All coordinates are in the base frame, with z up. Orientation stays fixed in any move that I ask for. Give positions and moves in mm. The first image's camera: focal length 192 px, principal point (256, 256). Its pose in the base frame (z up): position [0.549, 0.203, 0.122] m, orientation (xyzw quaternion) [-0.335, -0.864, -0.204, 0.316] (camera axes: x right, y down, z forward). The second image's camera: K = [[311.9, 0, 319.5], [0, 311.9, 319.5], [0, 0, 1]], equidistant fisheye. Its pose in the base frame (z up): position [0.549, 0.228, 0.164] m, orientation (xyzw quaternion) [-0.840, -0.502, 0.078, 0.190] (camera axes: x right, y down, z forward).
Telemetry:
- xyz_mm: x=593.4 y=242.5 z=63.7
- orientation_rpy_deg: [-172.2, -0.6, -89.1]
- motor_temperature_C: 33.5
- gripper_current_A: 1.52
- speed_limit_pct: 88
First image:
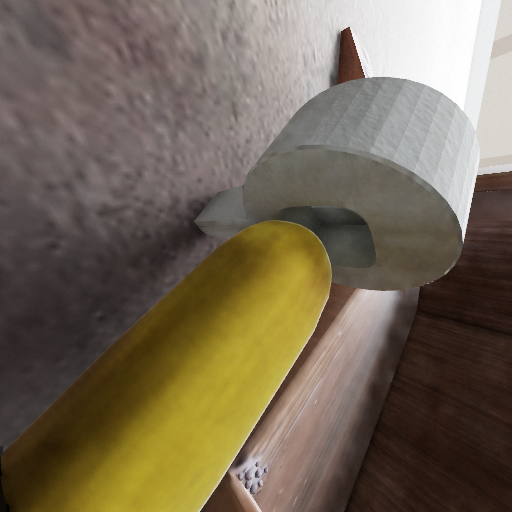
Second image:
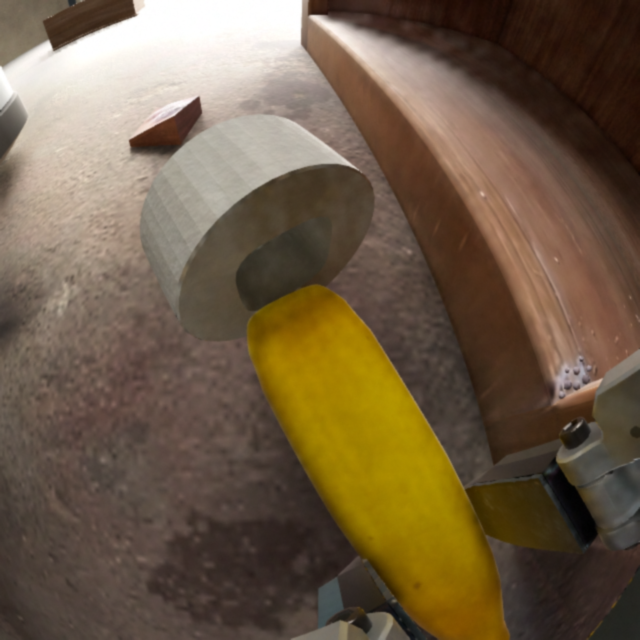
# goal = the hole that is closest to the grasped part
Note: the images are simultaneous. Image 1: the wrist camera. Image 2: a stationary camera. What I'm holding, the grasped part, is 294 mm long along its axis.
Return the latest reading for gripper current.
1.52 A
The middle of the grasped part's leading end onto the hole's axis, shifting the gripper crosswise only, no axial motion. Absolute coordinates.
x=592.3 y=250.0 z=65.7
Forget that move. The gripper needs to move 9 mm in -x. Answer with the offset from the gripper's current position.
x=-9.0 y=0.0 z=0.0
